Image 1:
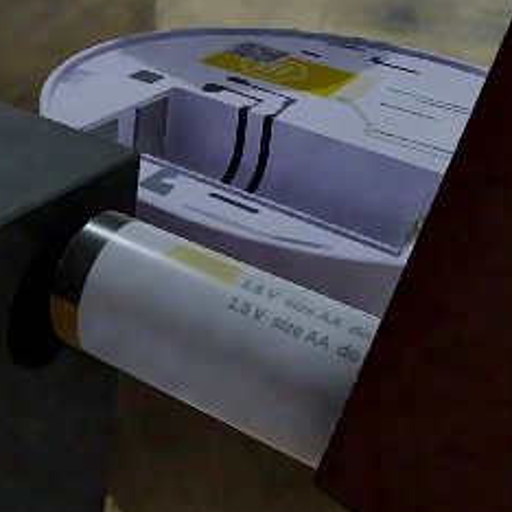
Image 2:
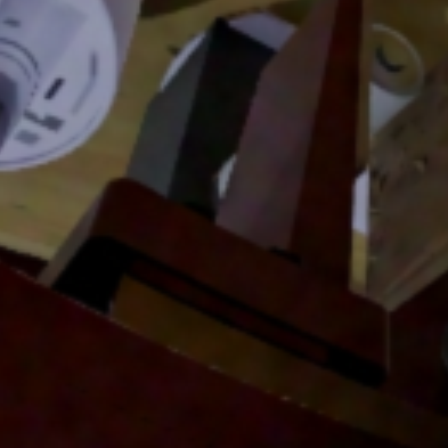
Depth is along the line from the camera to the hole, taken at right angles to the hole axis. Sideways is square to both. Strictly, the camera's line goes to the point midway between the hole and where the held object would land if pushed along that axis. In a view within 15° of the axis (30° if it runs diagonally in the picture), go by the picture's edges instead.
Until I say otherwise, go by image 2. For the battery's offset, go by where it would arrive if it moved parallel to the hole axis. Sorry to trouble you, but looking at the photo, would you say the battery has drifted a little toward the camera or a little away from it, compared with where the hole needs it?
toward
